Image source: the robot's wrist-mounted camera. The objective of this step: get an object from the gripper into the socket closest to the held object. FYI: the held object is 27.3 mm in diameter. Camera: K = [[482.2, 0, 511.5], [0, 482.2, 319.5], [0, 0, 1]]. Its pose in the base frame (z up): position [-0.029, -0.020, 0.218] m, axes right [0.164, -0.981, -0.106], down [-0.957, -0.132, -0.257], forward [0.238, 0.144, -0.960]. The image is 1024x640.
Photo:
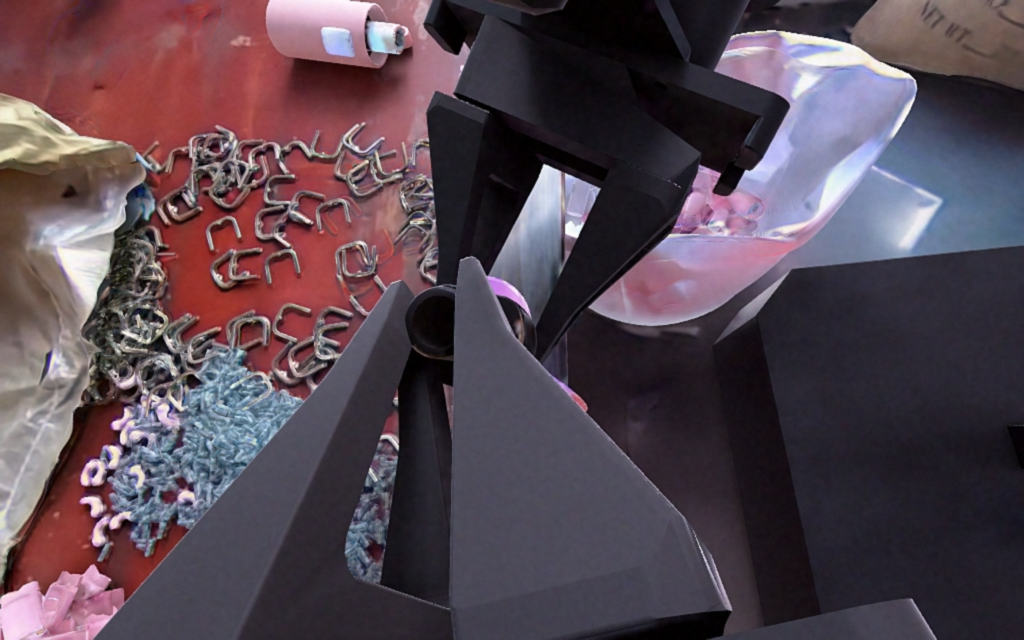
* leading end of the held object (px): (492, 341)
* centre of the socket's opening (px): (481, 322)
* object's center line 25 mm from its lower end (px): (472, 334)
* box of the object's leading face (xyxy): [449, 297, 537, 386]
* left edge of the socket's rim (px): (438, 323)
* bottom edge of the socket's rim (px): (481, 366)
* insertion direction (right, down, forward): [0.11, 0.26, 0.96]
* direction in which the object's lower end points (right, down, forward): [0.17, 0.12, 0.98]
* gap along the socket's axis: 4.0 mm
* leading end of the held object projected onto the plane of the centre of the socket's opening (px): (494, 344)
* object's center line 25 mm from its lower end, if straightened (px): (478, 320)

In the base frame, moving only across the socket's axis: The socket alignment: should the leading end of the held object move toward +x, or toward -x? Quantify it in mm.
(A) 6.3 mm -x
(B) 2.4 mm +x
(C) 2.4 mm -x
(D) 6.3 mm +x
D

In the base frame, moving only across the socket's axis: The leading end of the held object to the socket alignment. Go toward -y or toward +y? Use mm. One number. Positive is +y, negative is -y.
5.2

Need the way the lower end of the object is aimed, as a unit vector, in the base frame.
[0.15, -0.04, -0.99]

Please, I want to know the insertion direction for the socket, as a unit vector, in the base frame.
[0.00, 0.00, -1.00]

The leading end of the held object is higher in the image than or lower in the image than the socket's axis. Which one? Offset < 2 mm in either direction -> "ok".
lower

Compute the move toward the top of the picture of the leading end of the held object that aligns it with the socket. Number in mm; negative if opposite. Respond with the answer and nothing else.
7.1

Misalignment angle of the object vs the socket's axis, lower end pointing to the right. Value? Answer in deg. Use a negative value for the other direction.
4

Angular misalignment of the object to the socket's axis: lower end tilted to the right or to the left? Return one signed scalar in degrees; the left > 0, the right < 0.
-4

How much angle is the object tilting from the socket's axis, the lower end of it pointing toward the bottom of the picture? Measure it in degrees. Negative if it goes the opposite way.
-8
